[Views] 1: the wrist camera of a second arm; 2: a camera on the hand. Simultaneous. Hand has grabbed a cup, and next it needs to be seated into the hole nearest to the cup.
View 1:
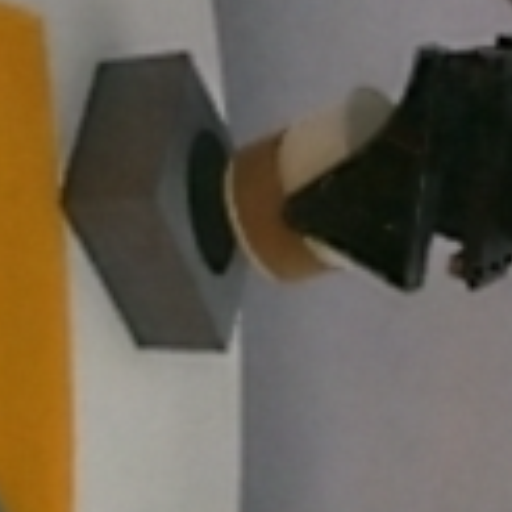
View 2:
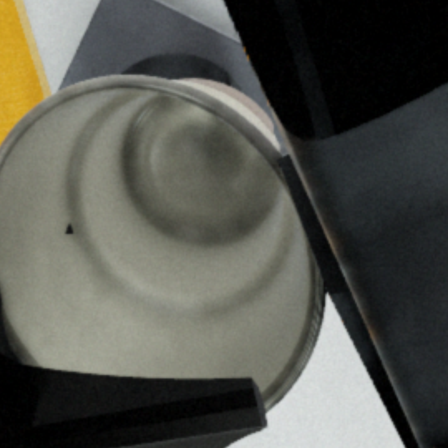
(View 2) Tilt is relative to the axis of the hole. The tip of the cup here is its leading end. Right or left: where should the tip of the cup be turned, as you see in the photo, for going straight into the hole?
left
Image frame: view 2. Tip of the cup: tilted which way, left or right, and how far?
14° to the right
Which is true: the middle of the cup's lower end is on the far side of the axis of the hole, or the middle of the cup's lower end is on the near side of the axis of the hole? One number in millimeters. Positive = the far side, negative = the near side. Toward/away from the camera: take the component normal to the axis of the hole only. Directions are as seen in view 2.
7
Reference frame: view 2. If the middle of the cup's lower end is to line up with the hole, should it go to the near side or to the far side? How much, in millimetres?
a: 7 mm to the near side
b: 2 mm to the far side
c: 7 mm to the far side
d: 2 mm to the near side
a
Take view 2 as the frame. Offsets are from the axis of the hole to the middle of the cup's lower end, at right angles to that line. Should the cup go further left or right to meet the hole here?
left
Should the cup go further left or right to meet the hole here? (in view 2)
left
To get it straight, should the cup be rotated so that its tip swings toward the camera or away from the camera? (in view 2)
Toward the camera
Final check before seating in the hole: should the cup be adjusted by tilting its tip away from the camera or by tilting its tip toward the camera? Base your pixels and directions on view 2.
It should be adjusted by tilting its tip 13° toward the camera.
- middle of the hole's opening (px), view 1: (214, 202)
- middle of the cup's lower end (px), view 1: (261, 217)
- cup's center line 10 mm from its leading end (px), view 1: (276, 211)
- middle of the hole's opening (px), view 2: (174, 130)
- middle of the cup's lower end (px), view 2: (197, 163)
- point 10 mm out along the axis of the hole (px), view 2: (175, 138)
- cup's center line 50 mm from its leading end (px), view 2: (167, 204)
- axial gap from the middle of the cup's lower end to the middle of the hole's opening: 23 mm
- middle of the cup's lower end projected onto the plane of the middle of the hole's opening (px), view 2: (191, 141)
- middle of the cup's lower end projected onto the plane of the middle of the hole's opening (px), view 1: (220, 217)
